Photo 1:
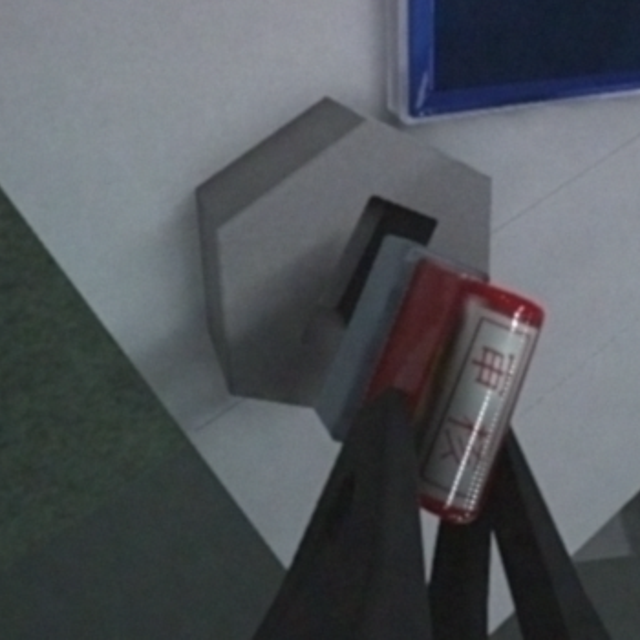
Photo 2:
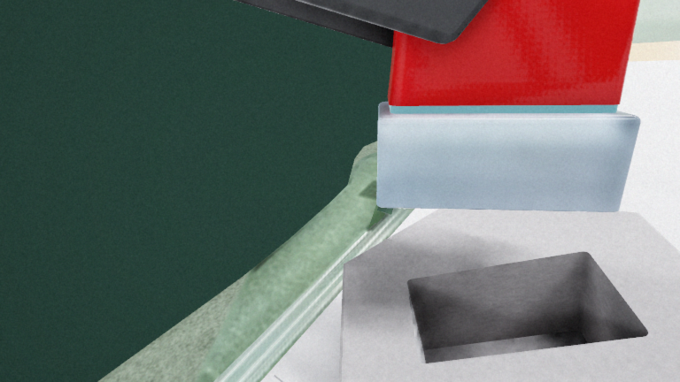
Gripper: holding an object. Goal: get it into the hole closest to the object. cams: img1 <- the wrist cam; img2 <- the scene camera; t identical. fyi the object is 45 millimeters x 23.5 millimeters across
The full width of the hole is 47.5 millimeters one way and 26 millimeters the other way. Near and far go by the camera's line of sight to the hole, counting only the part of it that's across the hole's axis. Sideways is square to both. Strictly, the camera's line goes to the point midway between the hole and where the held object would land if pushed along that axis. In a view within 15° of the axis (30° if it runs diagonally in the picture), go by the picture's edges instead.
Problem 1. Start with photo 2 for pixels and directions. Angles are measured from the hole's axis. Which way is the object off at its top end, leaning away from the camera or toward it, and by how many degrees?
Away from the camera, 16°
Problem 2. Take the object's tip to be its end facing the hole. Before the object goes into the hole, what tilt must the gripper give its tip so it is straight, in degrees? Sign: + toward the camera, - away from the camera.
-16°
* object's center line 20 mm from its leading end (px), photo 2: (491, 96)
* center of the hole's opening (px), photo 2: (509, 303)
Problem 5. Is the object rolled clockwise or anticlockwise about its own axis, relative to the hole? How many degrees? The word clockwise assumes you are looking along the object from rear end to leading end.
clockwise, 2 degrees
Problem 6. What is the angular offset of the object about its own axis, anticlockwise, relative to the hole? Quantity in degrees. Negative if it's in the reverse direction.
-2
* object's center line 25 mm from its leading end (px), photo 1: (429, 361)
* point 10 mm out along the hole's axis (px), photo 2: (507, 274)
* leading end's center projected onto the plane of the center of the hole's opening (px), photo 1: (349, 282)
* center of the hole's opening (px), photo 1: (371, 278)
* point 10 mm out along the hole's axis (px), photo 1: (385, 294)
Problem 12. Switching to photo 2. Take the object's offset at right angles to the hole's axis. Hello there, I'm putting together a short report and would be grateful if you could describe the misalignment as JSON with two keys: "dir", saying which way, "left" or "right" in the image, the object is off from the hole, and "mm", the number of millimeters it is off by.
{"dir": "left", "mm": 4}
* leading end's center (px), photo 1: (392, 335)
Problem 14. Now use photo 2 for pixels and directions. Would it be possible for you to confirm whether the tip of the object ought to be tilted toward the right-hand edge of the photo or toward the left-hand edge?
It ought to be tilted toward the right-hand edge.
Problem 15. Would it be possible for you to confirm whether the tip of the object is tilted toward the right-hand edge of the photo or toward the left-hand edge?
It is tilted toward the left-hand edge.
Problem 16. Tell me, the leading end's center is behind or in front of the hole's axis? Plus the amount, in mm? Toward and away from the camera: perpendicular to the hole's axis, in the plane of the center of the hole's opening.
behind, 6 mm
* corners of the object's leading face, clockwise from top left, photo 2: (377, 172), (564, 174), (622, 213), (376, 208)
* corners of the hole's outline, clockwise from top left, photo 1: (371, 193), (439, 220), (371, 359), (297, 342)
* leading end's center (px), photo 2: (480, 189)
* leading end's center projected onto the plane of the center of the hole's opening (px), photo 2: (488, 285)
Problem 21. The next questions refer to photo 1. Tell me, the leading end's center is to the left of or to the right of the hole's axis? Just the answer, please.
left
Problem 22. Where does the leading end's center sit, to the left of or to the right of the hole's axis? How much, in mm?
left, 6 mm
